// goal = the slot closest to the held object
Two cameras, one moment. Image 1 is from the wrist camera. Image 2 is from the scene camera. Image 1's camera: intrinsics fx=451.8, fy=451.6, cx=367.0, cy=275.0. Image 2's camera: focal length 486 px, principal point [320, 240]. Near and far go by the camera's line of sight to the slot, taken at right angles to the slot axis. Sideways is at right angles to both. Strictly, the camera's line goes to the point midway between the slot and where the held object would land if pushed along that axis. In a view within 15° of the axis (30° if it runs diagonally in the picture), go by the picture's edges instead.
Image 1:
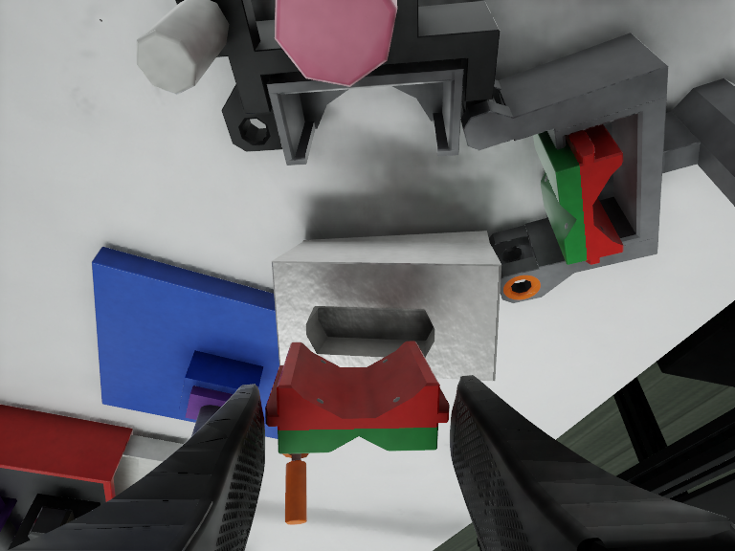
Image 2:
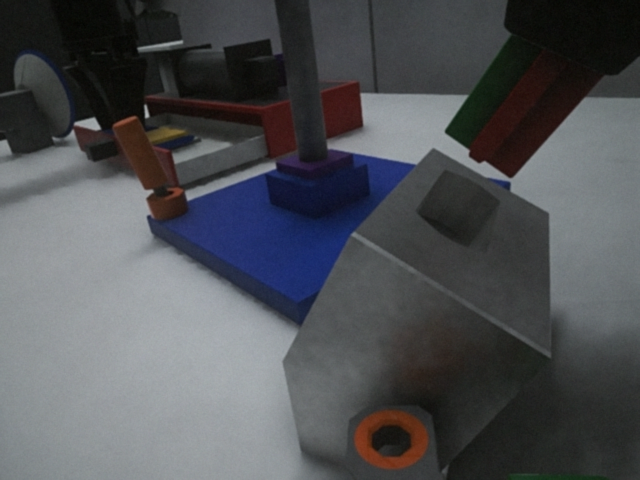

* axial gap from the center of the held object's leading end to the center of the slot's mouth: 23 mm
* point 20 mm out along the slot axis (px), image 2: [503, 144]
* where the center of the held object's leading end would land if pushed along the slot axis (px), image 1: [365, 341]
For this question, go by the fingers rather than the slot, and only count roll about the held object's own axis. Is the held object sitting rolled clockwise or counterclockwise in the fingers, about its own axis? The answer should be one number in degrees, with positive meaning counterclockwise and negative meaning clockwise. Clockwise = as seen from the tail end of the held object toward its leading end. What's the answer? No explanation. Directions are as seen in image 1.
-1
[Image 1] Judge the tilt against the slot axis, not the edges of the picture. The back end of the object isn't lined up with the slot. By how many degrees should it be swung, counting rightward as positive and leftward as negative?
-10°
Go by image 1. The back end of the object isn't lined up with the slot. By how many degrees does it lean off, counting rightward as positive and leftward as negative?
+10°
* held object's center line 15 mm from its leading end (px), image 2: [536, 76]
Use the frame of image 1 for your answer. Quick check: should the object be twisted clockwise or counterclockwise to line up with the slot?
counterclockwise
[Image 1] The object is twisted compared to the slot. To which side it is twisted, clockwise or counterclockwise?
Clockwise
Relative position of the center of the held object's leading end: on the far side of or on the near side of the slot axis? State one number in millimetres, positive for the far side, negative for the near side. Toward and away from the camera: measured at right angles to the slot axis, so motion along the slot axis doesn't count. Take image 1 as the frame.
4
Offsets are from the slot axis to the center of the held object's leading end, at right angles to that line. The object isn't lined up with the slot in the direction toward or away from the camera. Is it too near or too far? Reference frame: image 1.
Too far
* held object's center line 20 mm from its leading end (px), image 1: [356, 393]
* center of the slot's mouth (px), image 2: [462, 205]
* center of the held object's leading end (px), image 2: [498, 125]
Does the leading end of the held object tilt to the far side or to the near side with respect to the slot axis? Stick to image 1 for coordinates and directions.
far side
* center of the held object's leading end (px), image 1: [353, 368]
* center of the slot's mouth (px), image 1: [369, 332]
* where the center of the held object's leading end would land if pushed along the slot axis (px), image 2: [452, 197]
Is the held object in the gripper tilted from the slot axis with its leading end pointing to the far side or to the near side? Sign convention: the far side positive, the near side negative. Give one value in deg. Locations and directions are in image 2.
13
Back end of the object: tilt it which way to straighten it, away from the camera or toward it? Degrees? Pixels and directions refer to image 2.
Away from the camera, 13°
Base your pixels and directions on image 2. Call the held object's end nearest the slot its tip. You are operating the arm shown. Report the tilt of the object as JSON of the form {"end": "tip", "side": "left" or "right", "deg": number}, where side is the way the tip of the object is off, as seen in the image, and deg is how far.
{"end": "tip", "side": "left", "deg": 5}
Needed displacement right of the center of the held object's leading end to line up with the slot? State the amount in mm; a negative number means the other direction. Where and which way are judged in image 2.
4
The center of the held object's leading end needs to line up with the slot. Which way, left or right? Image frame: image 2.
right
